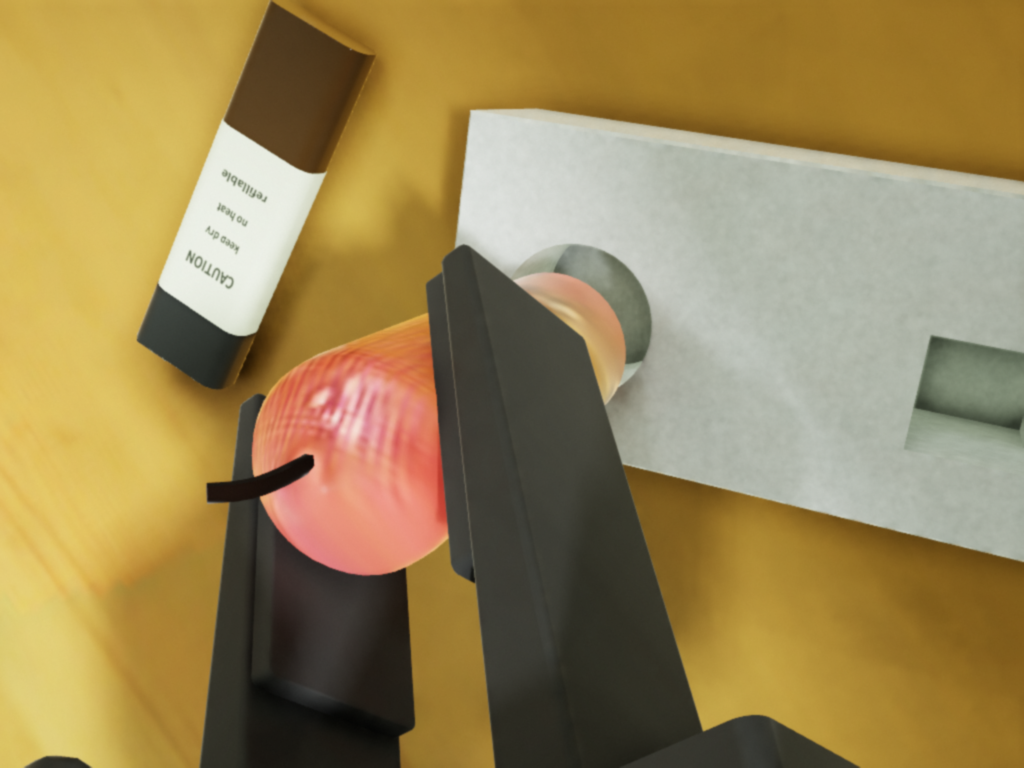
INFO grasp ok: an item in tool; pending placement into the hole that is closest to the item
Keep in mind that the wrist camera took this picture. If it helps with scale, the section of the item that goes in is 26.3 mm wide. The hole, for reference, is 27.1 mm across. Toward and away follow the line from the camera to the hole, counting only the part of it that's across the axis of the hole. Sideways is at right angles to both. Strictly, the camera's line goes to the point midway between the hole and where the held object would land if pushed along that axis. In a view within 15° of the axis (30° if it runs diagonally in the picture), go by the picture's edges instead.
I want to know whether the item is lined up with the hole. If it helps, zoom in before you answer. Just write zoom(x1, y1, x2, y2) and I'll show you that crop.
zoom(190, 80, 780, 670)
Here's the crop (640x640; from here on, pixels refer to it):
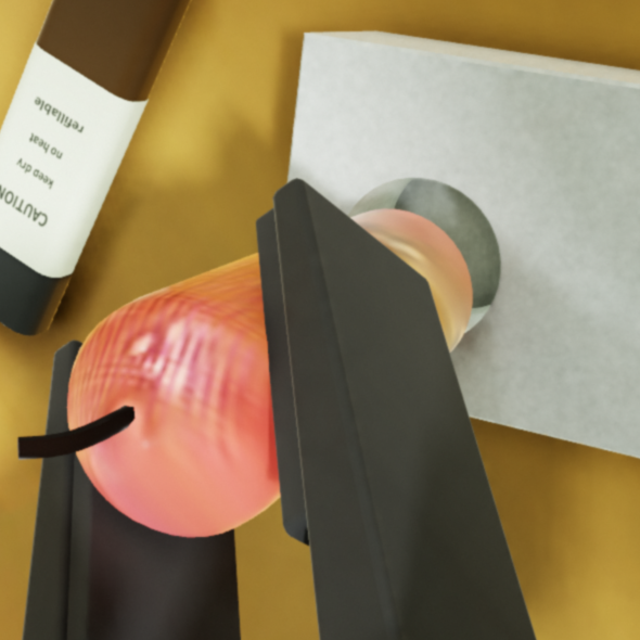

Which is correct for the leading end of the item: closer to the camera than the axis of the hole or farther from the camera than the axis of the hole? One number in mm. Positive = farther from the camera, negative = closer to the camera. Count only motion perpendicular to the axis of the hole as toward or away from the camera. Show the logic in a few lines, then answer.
Leading end at (392, 291), hole at (416, 262)
Gap along the axis ≈ 6.1 mm
Pushed straight in, it lands at (404, 284)
Its miss has a component of 21.6 px farther from the camera
Scale that way ≈ 5.91 px/mm
Offset = 21.6 / 5.91 = 3.7 mm
Answer: 3.7

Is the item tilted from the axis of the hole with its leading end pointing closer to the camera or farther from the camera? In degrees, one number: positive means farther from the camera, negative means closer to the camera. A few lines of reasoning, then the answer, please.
If it were straight, the item would be seen about 22° from end-on
It's seen about 22° from end-on
Its rear end leans 22 - 22 = 0°
Answer: 0

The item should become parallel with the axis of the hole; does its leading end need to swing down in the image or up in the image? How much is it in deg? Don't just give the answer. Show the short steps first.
Leading end at (392, 291)
50 mm back along its center line: (255, 368)
If it were straight, that would be at (260, 375)
The difference has a component of 8.2 px up in the image
At about 8.46 px/mm, that's 8.2 / 8.46 = 1.0 mm
Its rear end leans asin(1.0 / 50) = 1° that way, so its leading end points down in the image
Answer: Up, 1 degree
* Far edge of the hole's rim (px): (349, 303)
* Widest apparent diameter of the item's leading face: 168 px
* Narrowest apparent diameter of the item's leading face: 155 px
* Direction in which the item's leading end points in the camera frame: [0.36, -0.21, 0.91]
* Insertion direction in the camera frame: [0.35, -0.23, 0.91]
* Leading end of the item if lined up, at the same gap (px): (405, 269)
